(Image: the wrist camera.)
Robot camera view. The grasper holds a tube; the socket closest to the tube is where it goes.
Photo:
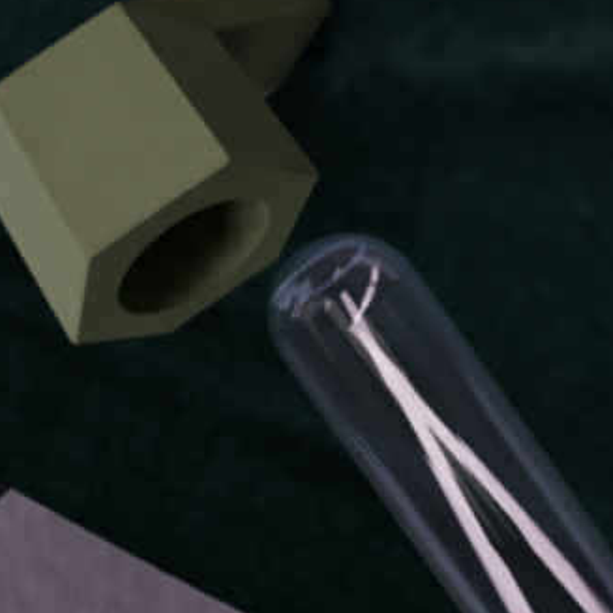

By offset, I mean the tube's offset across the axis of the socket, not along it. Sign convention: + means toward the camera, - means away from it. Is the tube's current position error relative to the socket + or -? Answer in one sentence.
The error is +.

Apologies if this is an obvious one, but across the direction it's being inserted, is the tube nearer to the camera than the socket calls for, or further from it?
nearer

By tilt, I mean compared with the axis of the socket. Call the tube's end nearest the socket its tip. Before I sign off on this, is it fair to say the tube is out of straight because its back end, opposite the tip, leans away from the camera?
Yes

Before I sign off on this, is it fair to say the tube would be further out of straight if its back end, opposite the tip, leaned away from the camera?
Yes

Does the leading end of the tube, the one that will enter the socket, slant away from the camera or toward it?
toward

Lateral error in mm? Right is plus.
11.7 mm
